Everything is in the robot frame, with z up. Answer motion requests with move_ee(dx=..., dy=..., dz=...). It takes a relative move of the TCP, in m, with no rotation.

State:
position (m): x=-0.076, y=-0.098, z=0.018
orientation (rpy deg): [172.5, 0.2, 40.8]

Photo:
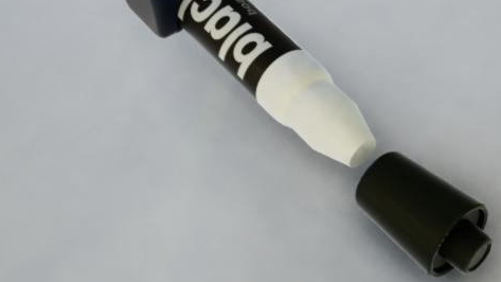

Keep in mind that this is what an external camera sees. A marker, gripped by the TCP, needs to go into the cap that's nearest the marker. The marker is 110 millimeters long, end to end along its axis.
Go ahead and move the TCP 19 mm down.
move_ee(dx=0.000, dy=0.000, dz=-0.019)
